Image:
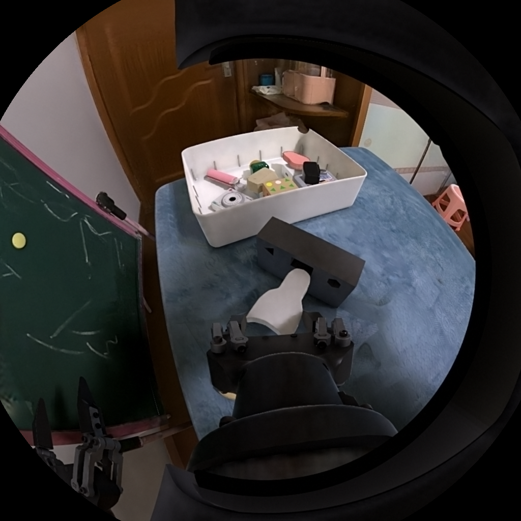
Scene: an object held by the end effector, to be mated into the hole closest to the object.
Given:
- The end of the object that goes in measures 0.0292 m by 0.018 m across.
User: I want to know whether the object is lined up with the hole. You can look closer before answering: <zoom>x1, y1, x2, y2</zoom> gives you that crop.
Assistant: <zoom>220, 260, 350, 390</zoom>
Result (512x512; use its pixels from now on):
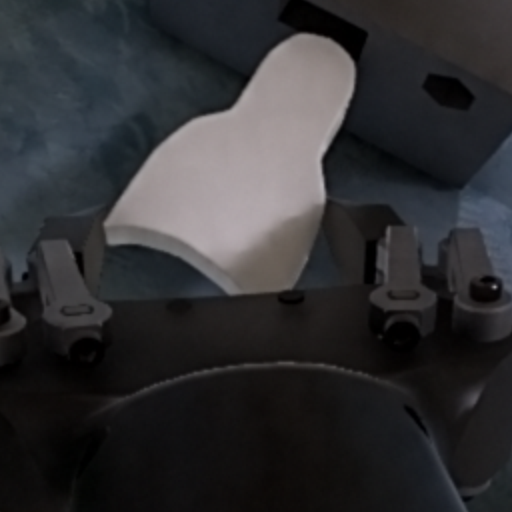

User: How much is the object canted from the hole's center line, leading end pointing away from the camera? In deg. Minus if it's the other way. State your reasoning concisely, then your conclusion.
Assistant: Leading end at (327, 52)
50 mm back along its center line: (248, 176)
If it were straight, that would be at (250, 178)
The difference has a component of 1.0 px nearer to the camera
At about 1.1 px/mm, that's 1.0 / 1.1 = 0.9 mm
Its rear end leans asin(0.9 / 50) = 1° that way, so its leading end points further from the camera
Final answer: 1

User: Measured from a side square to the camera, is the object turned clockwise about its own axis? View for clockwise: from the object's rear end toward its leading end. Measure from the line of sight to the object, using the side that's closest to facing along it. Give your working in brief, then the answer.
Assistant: Across its leading end, its midline runs from (311, 44) to (344, 61)
Square to the camera, that would run from (311, 42) to (343, 62)
So it's rolled about 9° anticlockwise
Final answer: No

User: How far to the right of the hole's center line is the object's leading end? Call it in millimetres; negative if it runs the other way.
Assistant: 6.4

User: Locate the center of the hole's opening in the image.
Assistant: (320, 25)

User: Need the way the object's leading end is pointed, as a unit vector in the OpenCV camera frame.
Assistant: [0.55, -0.70, 0.45]

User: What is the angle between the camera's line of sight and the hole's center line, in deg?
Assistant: 59 degrees

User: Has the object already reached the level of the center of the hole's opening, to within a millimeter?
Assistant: No

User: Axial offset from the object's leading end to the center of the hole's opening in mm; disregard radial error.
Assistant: 5.8 mm

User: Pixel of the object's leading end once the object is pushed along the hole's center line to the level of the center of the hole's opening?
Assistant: (335, 39)
